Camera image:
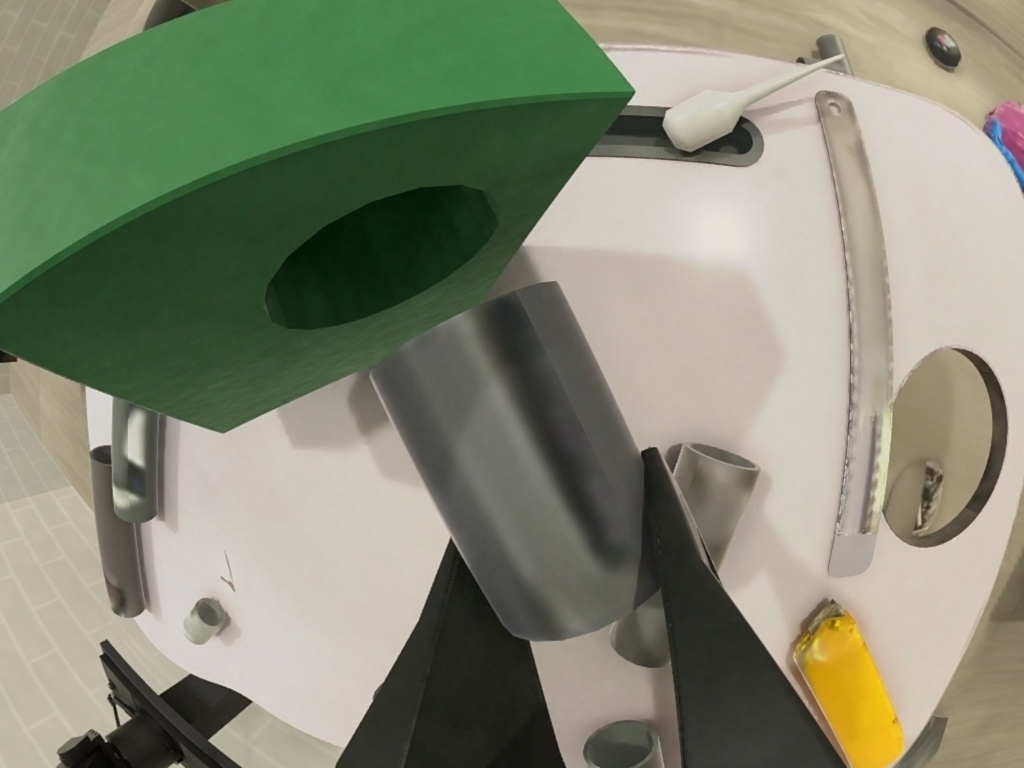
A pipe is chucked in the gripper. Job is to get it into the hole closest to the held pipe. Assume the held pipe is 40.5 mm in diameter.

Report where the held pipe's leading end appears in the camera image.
(465, 331)
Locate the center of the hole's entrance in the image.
(386, 267)
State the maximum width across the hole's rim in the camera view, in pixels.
256 px
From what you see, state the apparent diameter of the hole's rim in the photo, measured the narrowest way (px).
104 px
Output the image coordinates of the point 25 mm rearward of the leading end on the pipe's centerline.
(522, 446)
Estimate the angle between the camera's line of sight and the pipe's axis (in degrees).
82.3°
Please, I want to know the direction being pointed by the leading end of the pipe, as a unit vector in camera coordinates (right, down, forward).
[-0.44, -0.90, -0.02]
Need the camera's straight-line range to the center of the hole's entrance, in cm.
8.3 cm
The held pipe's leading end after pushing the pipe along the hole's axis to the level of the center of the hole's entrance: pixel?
(431, 263)
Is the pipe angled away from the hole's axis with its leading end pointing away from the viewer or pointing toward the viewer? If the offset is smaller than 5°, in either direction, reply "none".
none
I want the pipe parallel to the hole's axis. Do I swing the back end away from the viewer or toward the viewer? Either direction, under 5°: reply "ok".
ok
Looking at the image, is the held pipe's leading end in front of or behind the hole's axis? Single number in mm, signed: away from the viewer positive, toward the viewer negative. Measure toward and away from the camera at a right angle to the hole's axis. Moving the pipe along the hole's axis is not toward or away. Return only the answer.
8.4
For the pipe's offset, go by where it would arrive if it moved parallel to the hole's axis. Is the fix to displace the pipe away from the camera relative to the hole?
No
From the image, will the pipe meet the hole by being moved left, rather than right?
Yes
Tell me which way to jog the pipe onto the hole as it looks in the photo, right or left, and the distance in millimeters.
Left, 8.3 millimeters
